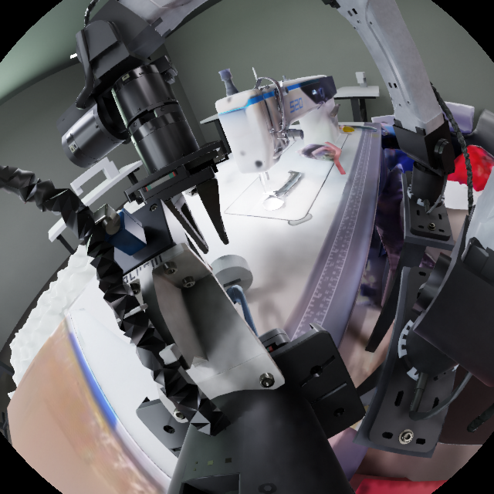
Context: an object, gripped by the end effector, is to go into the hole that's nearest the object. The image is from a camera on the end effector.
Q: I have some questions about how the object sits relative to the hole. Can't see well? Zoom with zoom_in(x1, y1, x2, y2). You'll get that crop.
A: zoom_in(190, 240, 290, 340)
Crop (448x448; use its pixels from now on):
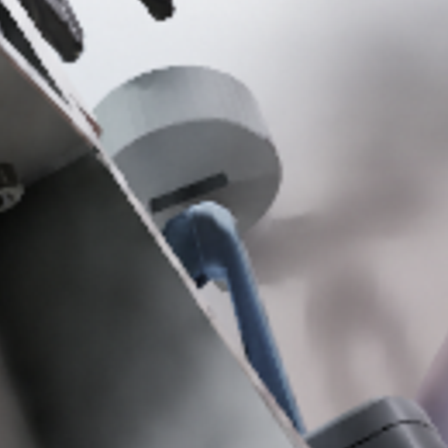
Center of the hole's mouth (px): (187, 193)
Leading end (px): (190, 213)
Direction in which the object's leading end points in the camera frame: [-0.24, -0.59, 0.77]
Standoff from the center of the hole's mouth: 4 mm
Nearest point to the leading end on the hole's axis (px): (190, 204)
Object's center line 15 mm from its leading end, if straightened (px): (202, 258)
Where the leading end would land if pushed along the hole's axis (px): (187, 201)

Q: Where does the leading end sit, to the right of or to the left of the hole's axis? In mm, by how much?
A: Left, 1 mm

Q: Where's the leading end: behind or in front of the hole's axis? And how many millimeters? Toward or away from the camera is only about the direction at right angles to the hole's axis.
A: Behind, 3 mm
